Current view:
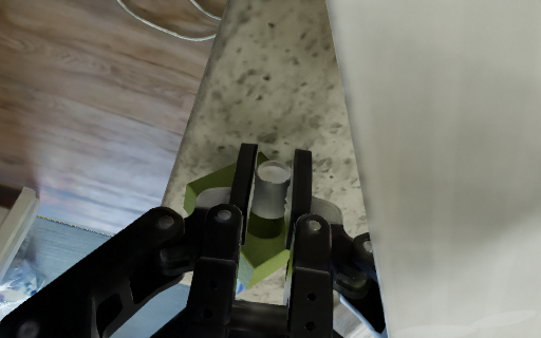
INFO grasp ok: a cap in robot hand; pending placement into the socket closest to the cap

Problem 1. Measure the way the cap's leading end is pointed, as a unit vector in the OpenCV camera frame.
[-0.10, 0.78, 0.61]

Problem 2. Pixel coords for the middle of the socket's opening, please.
[263, 219]

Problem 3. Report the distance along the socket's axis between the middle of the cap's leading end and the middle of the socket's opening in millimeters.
9.9 mm

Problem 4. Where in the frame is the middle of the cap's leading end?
[269, 205]

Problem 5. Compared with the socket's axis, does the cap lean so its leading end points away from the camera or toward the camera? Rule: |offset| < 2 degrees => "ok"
Toward

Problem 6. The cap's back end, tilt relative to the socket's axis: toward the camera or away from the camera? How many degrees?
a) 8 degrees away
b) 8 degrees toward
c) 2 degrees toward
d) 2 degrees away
a

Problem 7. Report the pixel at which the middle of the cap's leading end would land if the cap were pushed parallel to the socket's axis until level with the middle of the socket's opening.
[264, 218]

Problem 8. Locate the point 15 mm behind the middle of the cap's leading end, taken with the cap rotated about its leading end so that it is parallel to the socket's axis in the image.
[277, 182]

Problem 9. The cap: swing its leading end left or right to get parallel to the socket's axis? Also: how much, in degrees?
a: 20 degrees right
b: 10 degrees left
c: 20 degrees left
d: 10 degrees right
b

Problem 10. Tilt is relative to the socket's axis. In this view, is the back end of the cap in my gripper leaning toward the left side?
Yes

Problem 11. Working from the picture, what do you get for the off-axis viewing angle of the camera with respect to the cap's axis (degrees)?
47 degrees

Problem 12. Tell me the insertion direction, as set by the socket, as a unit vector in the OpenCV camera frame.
[-0.23, 0.65, 0.72]

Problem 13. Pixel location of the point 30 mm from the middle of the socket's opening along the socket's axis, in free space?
[279, 175]
